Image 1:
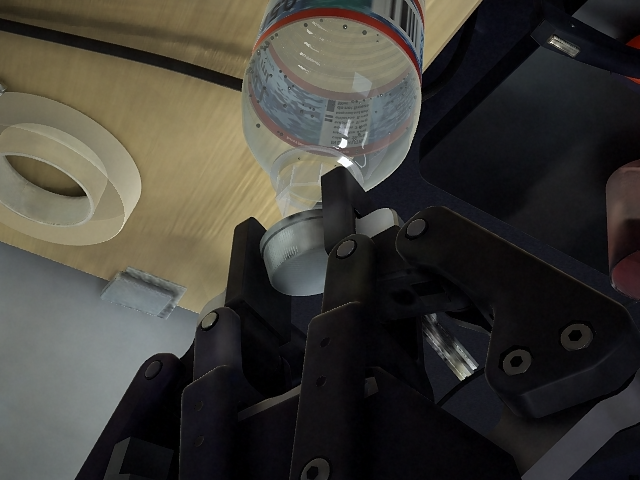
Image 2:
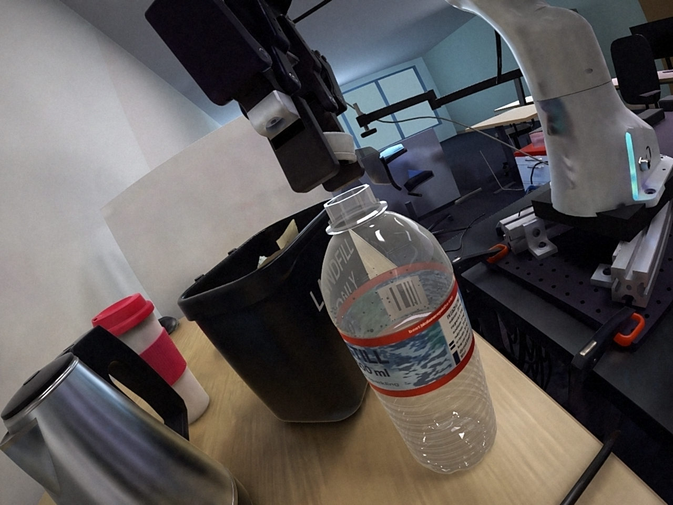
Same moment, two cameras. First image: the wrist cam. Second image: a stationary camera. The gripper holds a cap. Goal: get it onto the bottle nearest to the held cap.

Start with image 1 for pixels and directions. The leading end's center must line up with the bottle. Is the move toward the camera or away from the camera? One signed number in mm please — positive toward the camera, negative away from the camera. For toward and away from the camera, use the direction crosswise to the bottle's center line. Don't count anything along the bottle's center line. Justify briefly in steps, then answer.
Image 1: leading end at [307, 237], bottle at [311, 206]
Image 2: leading end at [325, 163], bottle at [345, 195]
Let g be the gap along the axis, d the offset away from image 1's camera, and s the offset to the right in image 1
s ≈ 0.5 mm
In image 1 it looks 9.3 mm out along the axis: 0.76 g + 0.65 d = 9.3
In image 2 it looks 17.1 mm out along the axis: 0.99 g - 0.12 d + 0.06 s = 17.1
Solving: g = 16.6 mm, d = -5.1 mm
Answer: -5.1
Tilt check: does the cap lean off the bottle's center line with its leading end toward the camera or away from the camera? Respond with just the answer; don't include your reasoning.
Toward
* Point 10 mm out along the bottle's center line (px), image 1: [307, 231]
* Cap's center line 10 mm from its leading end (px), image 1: [315, 266]
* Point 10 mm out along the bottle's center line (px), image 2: [336, 175]
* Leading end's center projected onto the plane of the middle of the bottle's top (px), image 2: [341, 195]
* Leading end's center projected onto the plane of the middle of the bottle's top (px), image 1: [315, 196]
